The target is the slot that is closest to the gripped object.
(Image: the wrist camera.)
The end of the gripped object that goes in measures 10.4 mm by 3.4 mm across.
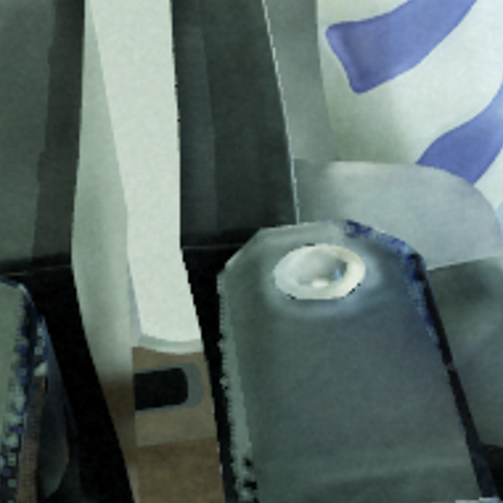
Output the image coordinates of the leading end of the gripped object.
[181, 347]

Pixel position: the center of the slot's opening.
[122, 393]

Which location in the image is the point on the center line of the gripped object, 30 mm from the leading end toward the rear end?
[134, 50]

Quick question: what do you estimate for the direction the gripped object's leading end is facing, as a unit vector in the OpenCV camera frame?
[0.13, 0.82, 0.55]

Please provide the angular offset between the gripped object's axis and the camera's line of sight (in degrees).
50°

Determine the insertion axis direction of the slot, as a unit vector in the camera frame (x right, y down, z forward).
[0.15, 0.82, 0.55]

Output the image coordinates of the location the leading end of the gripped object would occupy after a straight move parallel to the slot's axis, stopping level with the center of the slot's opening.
[193, 413]

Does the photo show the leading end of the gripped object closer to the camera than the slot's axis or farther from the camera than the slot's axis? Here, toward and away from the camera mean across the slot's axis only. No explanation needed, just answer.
closer

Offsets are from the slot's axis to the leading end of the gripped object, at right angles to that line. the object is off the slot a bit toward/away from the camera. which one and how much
toward, 4.5 mm

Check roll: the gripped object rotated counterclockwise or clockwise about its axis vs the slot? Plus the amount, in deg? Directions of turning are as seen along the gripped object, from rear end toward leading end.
clockwise, 11°

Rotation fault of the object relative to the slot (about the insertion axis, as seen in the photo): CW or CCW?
CW

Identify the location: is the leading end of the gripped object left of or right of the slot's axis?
right

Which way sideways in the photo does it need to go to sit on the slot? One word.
left

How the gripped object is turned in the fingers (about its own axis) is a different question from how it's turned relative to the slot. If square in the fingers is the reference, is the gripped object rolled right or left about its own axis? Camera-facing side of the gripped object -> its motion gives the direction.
left

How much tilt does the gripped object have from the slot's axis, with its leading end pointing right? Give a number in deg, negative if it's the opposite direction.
-1
